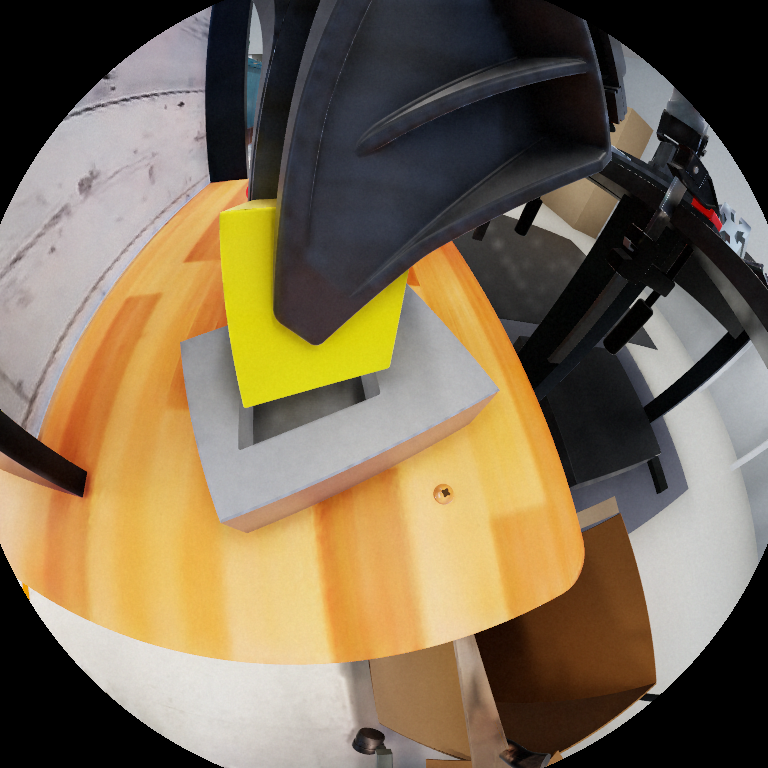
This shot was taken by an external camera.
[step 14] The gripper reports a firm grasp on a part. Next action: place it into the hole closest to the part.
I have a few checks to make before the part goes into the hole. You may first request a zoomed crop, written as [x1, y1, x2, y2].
[200, 250, 490, 540]
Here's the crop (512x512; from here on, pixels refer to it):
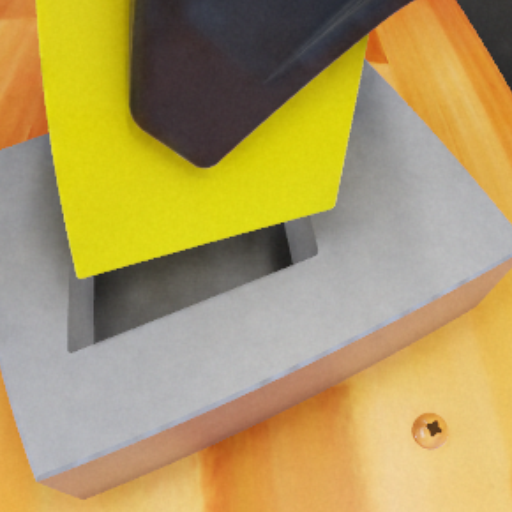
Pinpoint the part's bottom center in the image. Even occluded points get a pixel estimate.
(210, 183)
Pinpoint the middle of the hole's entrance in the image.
(190, 214)
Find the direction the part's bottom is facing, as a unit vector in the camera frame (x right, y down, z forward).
[-0.15, 0.77, 0.62]
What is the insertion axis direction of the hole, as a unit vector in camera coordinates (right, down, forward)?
[-0.19, 0.56, 0.81]
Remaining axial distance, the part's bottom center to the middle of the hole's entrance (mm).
6 mm
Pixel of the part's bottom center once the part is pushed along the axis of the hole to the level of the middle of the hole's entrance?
(209, 208)
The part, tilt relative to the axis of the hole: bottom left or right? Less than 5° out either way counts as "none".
none
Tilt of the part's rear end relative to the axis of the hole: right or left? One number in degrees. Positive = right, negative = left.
1
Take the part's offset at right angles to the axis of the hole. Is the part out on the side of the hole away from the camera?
Yes
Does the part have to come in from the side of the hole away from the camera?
Yes
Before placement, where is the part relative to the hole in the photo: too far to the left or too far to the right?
It's too far to the right.
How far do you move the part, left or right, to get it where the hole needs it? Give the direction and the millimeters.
3 mm left
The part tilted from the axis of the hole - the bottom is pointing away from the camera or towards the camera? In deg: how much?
16° towards
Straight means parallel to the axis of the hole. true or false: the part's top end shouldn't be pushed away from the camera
true
